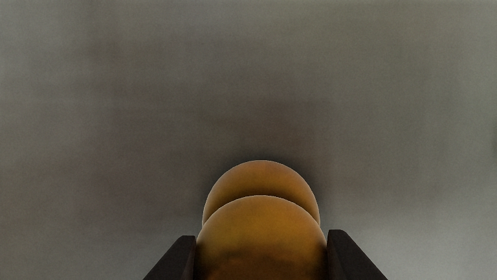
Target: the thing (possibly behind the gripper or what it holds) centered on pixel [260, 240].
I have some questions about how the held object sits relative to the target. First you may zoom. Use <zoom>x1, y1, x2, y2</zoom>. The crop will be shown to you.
<zoom>200, 50, 430, 280</zoom>
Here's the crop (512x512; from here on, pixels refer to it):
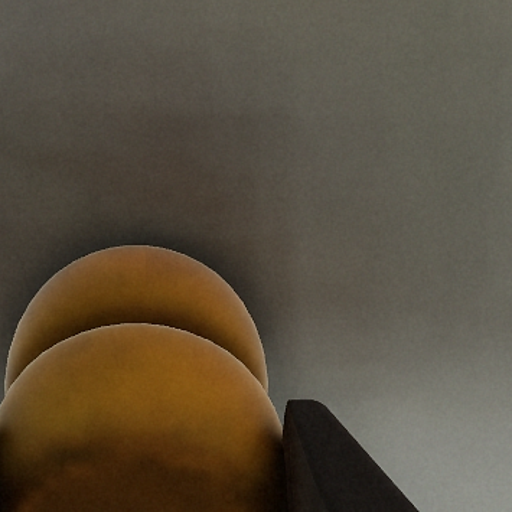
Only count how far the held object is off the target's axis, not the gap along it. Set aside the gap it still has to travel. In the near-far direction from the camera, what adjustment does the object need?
Move it farther from the camera.
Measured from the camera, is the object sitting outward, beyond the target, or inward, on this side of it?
Inward
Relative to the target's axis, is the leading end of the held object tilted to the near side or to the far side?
near side
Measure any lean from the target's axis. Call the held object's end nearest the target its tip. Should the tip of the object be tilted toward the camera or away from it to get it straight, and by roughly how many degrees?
Away from the camera, 8°
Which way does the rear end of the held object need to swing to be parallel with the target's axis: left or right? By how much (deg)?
1° left
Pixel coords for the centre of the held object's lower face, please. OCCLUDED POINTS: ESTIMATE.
[136, 423]
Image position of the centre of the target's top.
[134, 424]
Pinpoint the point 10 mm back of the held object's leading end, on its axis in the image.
[136, 493]
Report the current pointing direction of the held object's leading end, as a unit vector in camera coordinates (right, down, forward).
[0.02, -0.48, 0.88]
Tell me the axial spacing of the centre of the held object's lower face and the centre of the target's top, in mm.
5
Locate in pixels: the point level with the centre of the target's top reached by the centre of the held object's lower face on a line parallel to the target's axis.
[137, 397]
